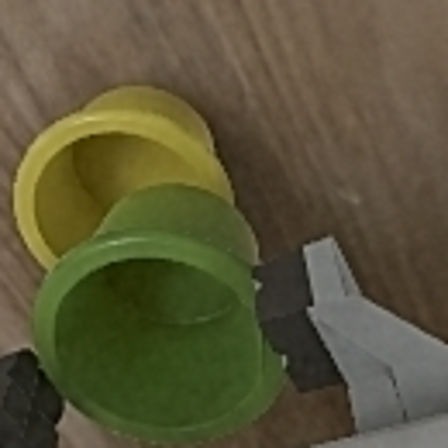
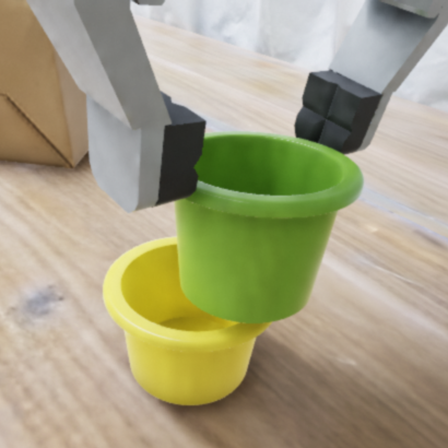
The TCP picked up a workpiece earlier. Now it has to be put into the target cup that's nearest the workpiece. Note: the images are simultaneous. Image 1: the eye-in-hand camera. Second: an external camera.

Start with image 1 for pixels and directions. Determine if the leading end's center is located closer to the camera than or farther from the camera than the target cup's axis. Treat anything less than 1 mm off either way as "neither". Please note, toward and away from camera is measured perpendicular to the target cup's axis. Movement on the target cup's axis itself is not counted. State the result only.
farther
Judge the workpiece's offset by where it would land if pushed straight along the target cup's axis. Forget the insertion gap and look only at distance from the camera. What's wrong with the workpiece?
Too far from the camera.
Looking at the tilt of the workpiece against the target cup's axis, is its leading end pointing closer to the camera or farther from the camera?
farther
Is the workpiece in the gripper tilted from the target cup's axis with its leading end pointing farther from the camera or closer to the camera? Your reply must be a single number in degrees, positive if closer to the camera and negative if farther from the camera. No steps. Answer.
-3
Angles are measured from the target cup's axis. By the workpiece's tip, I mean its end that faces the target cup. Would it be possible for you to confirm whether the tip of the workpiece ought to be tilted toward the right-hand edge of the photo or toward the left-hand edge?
It ought to be tilted toward the left-hand edge.
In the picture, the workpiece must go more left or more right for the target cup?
More left
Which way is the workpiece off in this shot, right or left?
It's off to the right.
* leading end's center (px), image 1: (175, 256)
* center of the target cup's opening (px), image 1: (120, 216)
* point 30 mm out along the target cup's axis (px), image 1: (96, 288)
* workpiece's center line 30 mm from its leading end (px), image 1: (159, 330)
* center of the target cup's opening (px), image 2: (193, 280)
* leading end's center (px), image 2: (245, 282)
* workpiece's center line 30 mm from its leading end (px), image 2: (256, 185)
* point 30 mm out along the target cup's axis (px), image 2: (198, 190)
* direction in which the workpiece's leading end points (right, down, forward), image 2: [-0.06, 0.78, 0.63]
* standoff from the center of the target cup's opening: 4.1 mm
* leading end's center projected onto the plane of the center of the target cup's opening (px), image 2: (244, 292)
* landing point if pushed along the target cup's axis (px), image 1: (177, 247)
